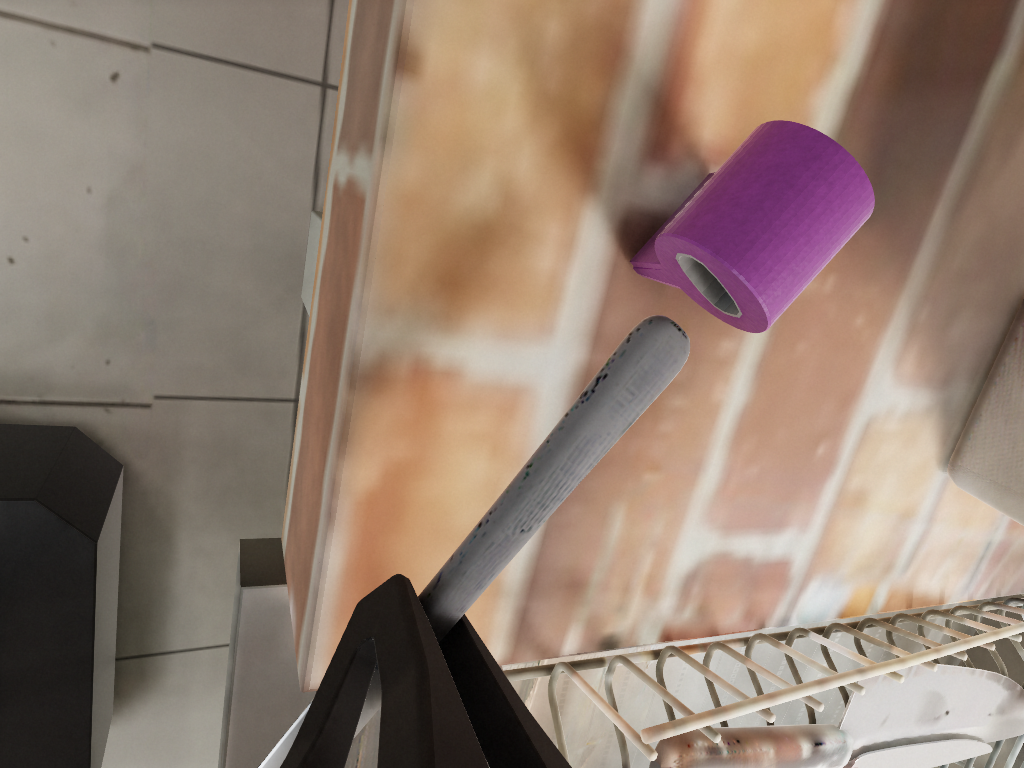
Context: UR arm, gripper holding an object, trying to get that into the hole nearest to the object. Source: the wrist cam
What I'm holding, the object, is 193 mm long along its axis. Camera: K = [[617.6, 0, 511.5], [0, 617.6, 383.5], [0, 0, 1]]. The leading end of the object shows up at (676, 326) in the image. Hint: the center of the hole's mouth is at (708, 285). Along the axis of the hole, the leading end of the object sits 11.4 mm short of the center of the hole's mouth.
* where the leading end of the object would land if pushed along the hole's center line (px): (711, 288)
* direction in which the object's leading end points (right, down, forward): [0.64, -0.77, -0.03]
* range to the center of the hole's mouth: 14.6 cm
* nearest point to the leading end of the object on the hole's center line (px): (674, 323)

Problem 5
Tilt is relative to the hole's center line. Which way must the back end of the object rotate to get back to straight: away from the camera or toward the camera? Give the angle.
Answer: Toward the camera, 2°

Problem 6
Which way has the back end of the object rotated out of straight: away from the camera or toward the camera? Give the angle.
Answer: Away from the camera, 2°

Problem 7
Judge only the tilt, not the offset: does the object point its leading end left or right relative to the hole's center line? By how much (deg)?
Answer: left, 2 deg

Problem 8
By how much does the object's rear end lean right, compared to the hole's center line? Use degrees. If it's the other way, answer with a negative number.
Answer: 2
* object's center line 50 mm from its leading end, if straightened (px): (526, 492)
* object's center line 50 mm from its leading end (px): (532, 496)
